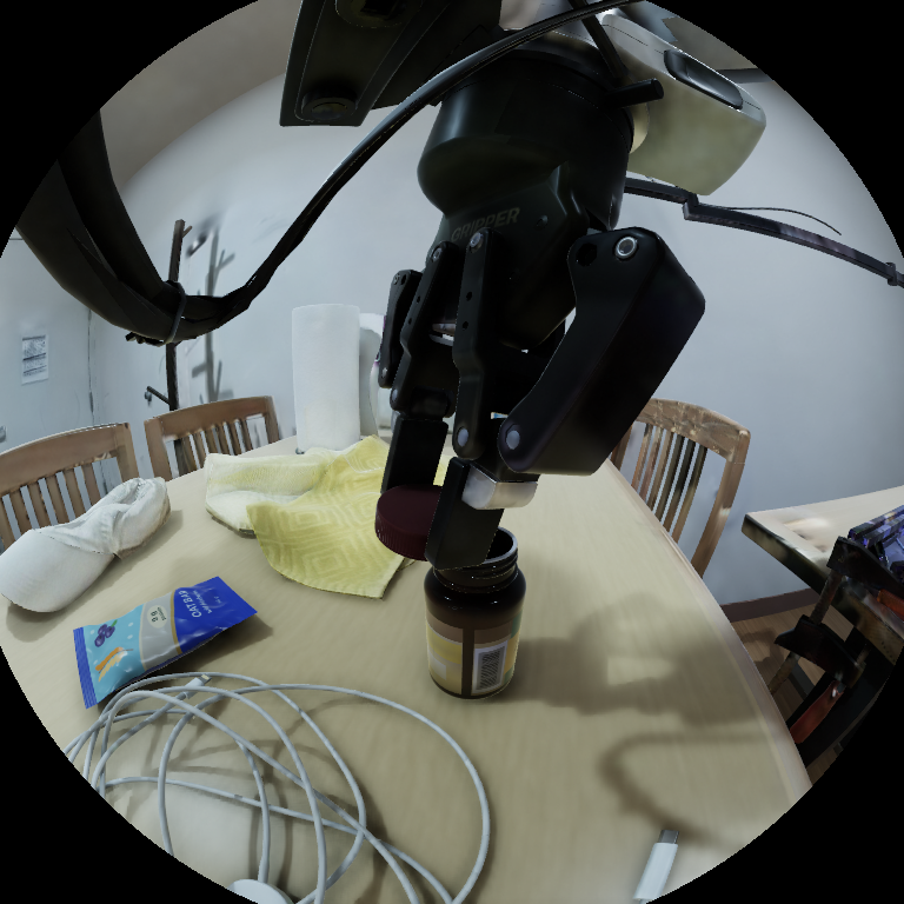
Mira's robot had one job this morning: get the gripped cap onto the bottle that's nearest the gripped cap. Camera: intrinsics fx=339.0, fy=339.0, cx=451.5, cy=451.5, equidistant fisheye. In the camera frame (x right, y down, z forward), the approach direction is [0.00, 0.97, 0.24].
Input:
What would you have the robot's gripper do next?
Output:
Tilt the gripped cap's rear end 7.8° to the left and 5.6° further from the camera, pivoting on its leading end. Move the gripped cap 20.3 mm to the right and 8.3 mm further from the camera. Then guide it straight on.
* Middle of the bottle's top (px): [476, 540]
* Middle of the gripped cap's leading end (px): [427, 529]
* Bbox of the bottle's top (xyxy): [435, 522, 517, 562]
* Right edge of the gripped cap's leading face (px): [478, 535]
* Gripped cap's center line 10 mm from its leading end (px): [429, 507]
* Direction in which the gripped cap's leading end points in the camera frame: [-0.13, 0.93, 0.33]
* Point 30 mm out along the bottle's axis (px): [478, 473]
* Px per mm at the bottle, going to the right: 2.3
